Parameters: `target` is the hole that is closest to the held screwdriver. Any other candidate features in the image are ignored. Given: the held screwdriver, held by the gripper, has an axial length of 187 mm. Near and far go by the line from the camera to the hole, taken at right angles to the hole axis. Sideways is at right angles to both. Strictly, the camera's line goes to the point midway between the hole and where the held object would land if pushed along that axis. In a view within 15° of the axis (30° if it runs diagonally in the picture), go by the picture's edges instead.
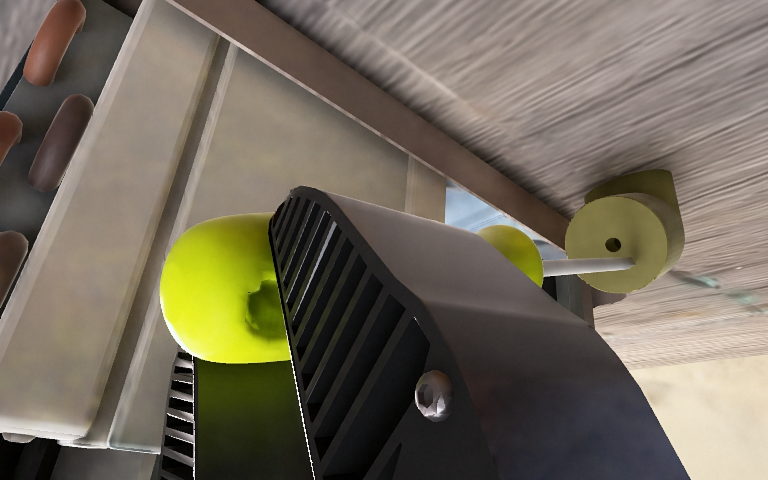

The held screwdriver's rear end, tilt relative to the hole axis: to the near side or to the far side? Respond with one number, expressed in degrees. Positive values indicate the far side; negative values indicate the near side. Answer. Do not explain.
0
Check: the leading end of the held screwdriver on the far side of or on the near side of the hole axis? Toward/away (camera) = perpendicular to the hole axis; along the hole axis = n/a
near side
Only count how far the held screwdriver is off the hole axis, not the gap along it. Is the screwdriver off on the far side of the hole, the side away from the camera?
No
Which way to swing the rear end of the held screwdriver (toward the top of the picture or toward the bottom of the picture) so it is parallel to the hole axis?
down
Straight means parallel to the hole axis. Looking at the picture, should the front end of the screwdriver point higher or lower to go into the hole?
higher
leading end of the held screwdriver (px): (633, 262)
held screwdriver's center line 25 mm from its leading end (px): (609, 264)
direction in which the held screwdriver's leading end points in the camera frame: [0.71, 0.01, 0.71]
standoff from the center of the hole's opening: 0.7 mm
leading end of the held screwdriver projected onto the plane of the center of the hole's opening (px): (634, 262)
